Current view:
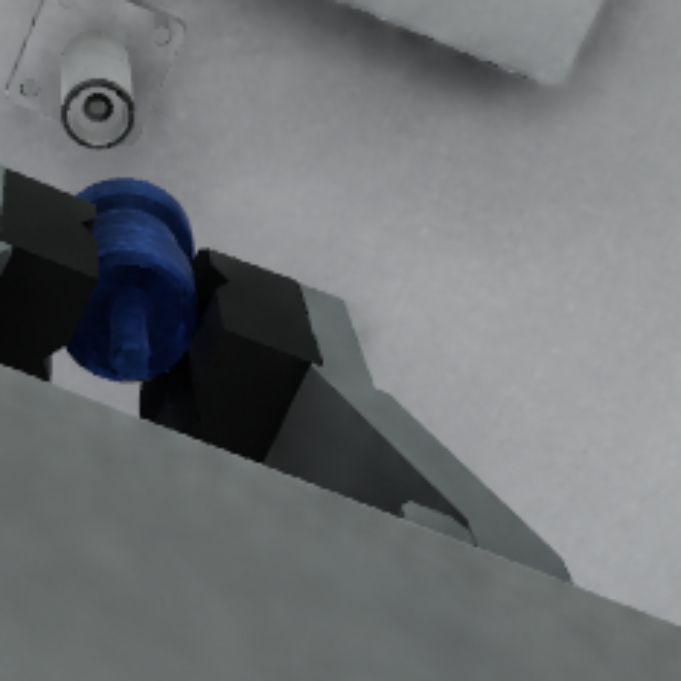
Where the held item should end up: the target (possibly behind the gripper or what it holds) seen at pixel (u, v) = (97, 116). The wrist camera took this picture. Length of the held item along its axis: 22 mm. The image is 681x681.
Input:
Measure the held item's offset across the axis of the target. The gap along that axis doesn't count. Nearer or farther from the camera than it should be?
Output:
farther

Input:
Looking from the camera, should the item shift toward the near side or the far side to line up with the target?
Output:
Near side

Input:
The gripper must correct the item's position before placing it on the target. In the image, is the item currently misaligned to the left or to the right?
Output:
To the right
